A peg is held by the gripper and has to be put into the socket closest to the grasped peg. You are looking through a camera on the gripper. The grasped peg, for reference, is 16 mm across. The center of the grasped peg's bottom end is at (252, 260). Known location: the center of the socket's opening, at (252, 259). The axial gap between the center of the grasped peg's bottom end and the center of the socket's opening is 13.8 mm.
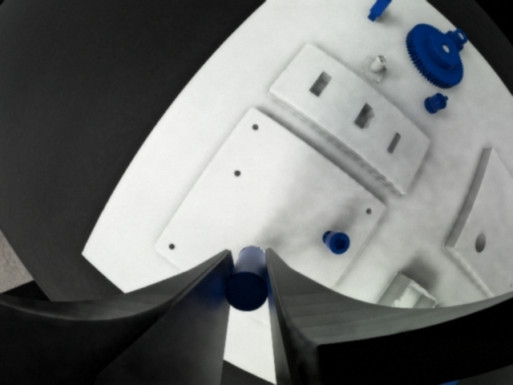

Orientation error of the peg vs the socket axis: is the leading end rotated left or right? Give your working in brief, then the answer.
Leading end at (252, 260)
30 mm back along its center line: (249, 276)
If it were straight, that would be at (253, 278)
The difference has a component of 4.0 px left
At about 2.3 px/mm, that's 4.0 / 2.3 = 1.7 mm
Its rear end leans asin(1.7 / 30) = 3° that way, so its leading end points right
Final answer: Right

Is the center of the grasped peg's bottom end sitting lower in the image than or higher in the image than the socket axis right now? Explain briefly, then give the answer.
Leading end at (252, 260), socket at (252, 259)
Gap along the axis ≈ 13.8 mm
Pushed straight in, it lands at (252, 254)
Its miss has a component of 4.8 px toward the top of the picture
Scale that way ≈ 1.57 px/mm
Offset = 4.8 / 1.57 = 3.1 mm
Final answer: Higher

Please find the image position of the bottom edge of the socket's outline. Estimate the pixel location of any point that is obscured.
(252, 272)

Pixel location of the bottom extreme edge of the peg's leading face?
(252, 274)

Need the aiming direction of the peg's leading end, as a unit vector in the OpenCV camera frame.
[0.03, 0.03, 1.00]

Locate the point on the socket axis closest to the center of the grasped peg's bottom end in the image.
(252, 265)
